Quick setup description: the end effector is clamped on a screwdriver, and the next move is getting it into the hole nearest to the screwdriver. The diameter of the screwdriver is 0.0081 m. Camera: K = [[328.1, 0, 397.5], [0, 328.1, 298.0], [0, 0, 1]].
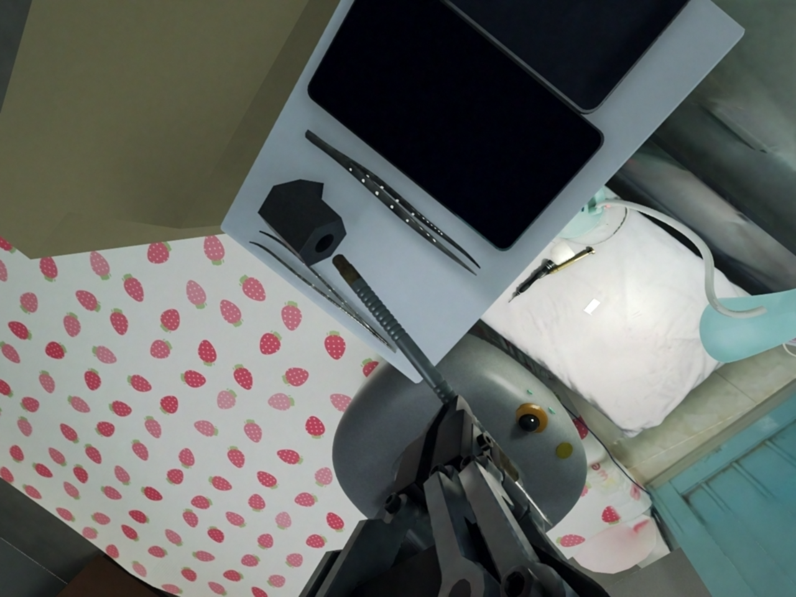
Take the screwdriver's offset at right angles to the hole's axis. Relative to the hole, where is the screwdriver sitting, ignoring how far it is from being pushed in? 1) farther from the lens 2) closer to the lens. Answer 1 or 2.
2
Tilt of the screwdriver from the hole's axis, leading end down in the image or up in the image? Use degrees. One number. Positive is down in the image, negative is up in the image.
-6.6
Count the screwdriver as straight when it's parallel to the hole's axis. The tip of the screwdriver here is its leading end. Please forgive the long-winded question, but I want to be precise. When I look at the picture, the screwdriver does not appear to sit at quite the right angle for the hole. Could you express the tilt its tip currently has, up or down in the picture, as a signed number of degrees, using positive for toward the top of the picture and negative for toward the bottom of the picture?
+6.6°
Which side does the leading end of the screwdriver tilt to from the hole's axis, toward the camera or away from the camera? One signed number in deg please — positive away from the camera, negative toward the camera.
-3.3
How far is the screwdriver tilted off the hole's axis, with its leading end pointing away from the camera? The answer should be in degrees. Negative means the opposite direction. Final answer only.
-3.3
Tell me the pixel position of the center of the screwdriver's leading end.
[336, 257]
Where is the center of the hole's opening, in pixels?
[324, 243]
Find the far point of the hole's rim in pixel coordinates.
[328, 247]
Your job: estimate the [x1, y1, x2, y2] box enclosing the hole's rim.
[315, 233, 333, 252]
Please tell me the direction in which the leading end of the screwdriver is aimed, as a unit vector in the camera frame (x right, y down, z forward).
[-0.63, -0.76, 0.16]
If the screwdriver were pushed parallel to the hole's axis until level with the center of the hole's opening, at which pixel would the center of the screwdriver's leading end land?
[319, 240]
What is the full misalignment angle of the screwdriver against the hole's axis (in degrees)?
7.4
